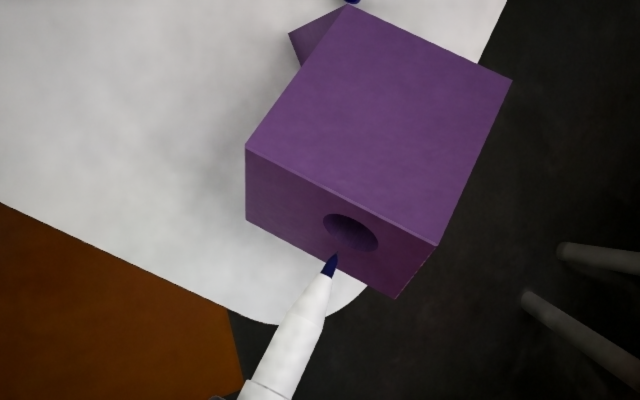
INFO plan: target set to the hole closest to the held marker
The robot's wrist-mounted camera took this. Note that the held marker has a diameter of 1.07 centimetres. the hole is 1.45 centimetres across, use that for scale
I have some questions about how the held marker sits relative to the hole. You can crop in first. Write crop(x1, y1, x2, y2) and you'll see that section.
crop(180, 110, 470, 400)
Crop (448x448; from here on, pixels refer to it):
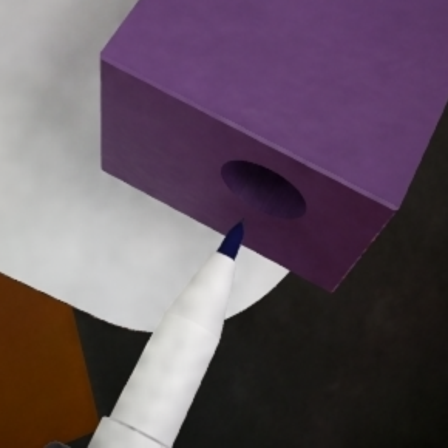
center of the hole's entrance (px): (263, 190)
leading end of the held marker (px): (244, 216)
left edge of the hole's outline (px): (221, 167)
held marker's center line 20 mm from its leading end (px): (184, 340)
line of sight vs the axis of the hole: 64°
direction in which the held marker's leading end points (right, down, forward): [0.43, -0.82, 0.38]
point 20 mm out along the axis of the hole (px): (202, 300)
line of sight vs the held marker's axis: 72°
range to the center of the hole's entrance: 13.0 cm
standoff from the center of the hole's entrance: 6.6 mm
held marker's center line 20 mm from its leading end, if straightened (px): (179, 334)
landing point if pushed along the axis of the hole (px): (264, 181)

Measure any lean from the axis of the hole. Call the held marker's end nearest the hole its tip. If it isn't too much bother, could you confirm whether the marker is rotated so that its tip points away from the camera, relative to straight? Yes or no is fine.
No

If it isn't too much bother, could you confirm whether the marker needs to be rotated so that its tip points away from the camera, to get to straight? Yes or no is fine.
Yes

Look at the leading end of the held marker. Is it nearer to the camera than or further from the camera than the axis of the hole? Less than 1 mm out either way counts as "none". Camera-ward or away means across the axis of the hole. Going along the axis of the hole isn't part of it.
nearer

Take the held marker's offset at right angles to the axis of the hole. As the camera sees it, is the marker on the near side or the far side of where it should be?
the near side

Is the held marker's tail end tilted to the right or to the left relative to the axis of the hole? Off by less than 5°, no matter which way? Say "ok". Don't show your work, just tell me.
ok

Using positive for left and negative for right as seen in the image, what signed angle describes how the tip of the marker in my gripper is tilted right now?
3°
